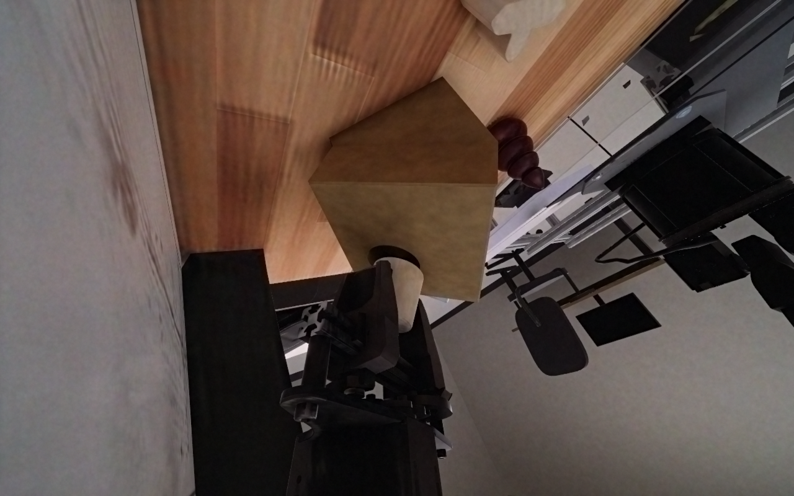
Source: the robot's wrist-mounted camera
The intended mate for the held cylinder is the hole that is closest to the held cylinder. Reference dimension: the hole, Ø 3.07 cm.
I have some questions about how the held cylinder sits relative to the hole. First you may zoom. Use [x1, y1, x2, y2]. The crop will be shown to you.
[340, 200, 450, 310]
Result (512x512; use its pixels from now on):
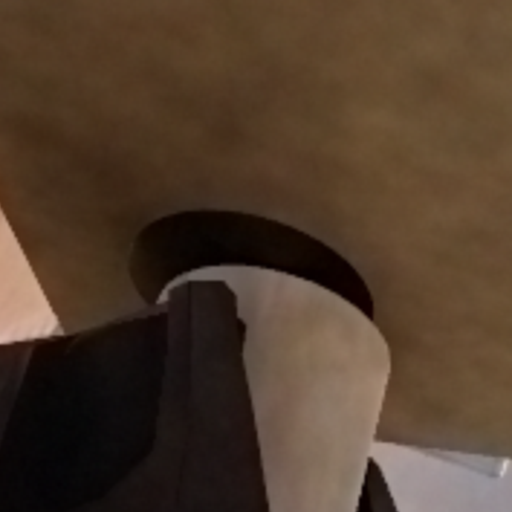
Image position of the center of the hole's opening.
(248, 291)
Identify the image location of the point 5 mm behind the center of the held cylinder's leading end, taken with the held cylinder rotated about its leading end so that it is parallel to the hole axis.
(264, 367)
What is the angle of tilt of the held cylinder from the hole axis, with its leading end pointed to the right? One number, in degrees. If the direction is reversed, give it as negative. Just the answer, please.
+1
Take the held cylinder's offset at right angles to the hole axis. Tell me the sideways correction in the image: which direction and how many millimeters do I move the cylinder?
Left, 4.3 mm
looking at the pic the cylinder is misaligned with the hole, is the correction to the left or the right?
to the left
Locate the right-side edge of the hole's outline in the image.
(370, 327)
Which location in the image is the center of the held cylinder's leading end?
(274, 332)
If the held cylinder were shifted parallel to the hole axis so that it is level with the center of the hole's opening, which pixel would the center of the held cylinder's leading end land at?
(280, 309)
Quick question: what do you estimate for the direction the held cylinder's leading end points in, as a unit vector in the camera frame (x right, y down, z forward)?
[0.26, -0.78, 0.57]
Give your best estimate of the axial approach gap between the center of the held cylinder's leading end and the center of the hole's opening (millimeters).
3.5
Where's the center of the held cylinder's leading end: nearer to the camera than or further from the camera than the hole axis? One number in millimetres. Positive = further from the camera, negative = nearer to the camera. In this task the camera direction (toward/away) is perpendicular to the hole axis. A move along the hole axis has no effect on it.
+1.8
